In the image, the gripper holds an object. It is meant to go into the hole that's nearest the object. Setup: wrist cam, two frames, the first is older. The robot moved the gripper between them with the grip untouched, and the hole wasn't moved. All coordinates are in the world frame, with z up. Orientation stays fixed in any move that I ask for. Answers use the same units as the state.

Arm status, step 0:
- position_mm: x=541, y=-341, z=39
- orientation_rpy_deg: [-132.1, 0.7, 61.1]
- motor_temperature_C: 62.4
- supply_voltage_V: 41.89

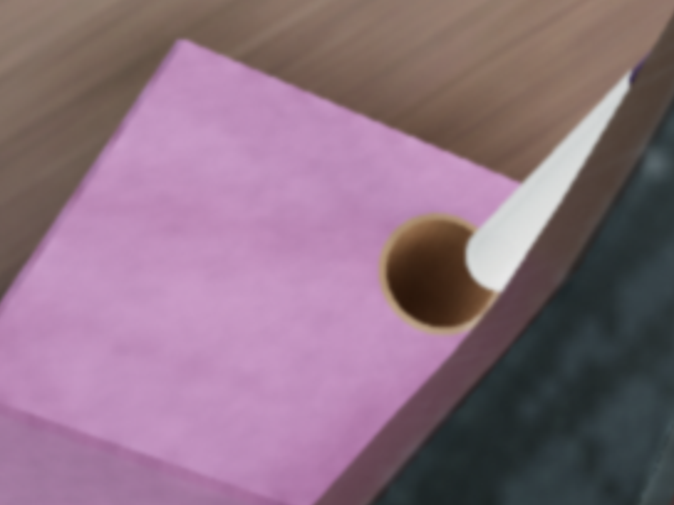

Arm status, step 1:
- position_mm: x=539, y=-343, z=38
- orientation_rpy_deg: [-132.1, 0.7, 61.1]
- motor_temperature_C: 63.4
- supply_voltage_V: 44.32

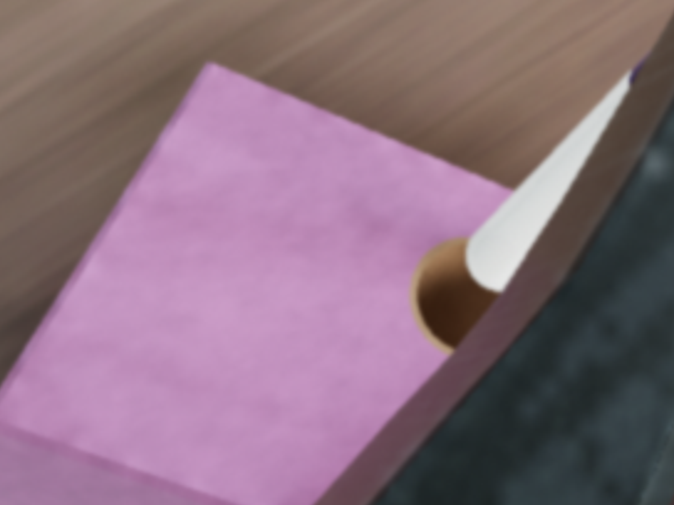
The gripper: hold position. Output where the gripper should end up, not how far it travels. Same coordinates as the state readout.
x=539, y=-343, z=38

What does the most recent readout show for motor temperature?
63.4 C
